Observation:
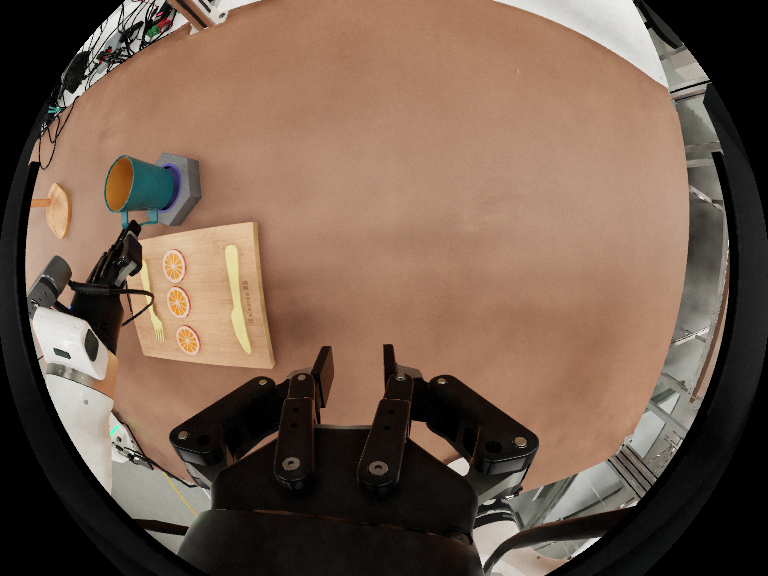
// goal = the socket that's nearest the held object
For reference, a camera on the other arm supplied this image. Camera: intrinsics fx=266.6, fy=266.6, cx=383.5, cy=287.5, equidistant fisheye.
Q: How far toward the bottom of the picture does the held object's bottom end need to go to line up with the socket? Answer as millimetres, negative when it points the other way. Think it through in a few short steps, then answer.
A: Leading end at (160, 189), socket at (164, 188)
Gap along the axis ≈ 3.1 mm
Pushed straight in, it lands at (161, 189)
Its miss has a component of 1.5 px toward the bottom of the picture
Scale that way ≈ 0.6 px/mm
Offset = 1.5 / 0.6 = 2.5 mm
Final answer: -2.5

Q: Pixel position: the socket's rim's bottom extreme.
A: (160, 210)

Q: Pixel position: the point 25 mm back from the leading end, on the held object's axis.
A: (150, 187)

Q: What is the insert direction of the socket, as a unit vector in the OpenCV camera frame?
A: [-0.03, -0.23, 0.97]

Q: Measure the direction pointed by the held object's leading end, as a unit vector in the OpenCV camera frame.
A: [-0.03, -0.20, 0.98]

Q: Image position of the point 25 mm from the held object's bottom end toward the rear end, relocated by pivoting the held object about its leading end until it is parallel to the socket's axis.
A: (150, 188)
